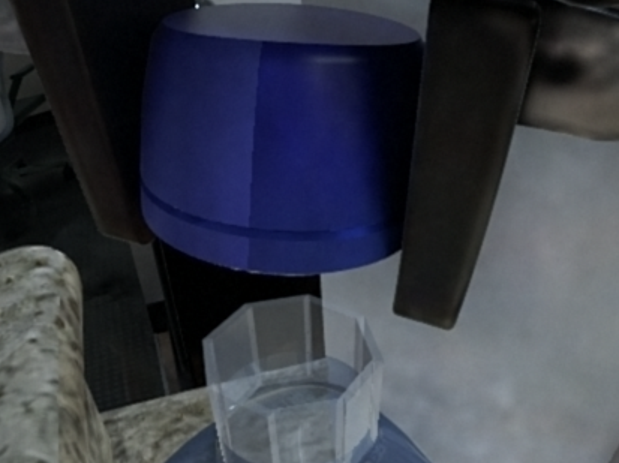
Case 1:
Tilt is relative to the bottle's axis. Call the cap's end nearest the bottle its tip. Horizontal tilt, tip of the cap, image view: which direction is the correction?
Right
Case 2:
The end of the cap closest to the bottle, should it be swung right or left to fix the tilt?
It should be swung right.
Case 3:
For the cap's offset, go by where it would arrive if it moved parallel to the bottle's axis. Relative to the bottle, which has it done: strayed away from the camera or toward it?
toward
